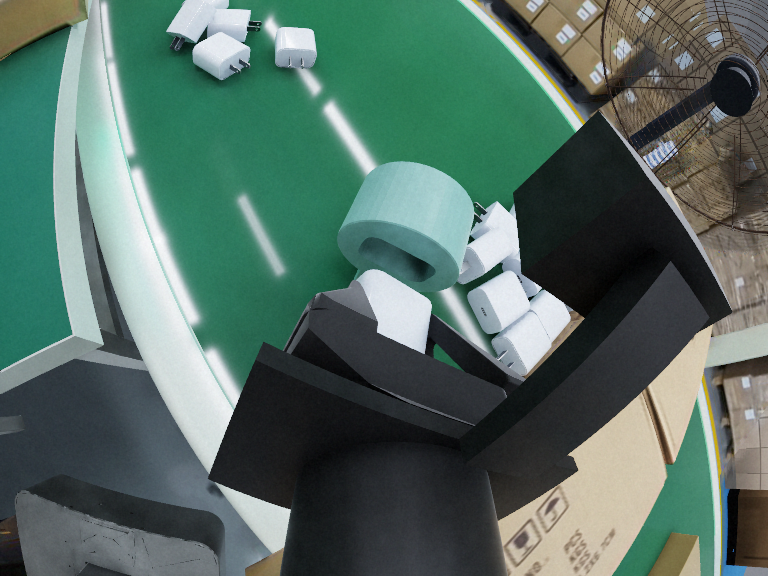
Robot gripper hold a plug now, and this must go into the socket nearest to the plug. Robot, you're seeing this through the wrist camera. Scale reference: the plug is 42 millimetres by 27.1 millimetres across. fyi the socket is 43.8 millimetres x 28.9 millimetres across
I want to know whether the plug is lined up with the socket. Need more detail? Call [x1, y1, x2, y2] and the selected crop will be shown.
[270, 200, 470, 400]
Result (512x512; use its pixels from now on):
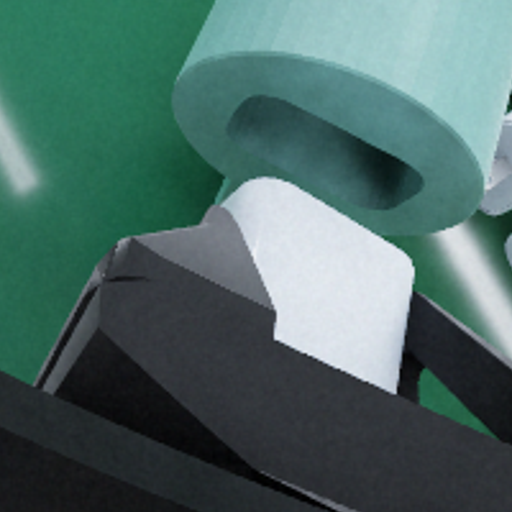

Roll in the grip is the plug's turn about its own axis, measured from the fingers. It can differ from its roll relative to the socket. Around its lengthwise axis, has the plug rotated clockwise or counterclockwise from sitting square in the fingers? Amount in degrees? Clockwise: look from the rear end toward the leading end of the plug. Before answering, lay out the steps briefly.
Across its leading end, its midline runs from (226, 196) to (390, 291)
Square in the fingers, that would run from (222, 200) to (395, 288)
So it's rolled about 5° clockwise
So: Clockwise, 5°

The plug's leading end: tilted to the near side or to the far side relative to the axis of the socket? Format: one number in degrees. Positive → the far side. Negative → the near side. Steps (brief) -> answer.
If it were straight, the plug would be seen about 68° from end-on
It's seen about 52° from end-on
Its rear end leans 68 - 52 = 16° to the near side, so its leading end points to the far side
So: 16

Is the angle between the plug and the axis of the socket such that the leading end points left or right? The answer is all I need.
Left

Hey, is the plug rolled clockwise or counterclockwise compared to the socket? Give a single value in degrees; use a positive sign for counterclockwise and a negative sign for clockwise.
-7

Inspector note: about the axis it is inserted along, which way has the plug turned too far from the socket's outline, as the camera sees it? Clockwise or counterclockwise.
clockwise

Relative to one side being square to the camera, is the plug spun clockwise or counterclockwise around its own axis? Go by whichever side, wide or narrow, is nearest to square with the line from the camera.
Clockwise
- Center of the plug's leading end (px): (311, 246)
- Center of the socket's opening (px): (323, 156)
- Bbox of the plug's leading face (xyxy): [210, 175, 413, 306]
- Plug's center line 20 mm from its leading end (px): (292, 325)
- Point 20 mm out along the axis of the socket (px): (293, 236)
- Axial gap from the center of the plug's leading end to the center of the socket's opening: 21.5 mm
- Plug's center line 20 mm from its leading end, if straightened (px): (280, 333)
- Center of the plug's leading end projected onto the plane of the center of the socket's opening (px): (342, 159)
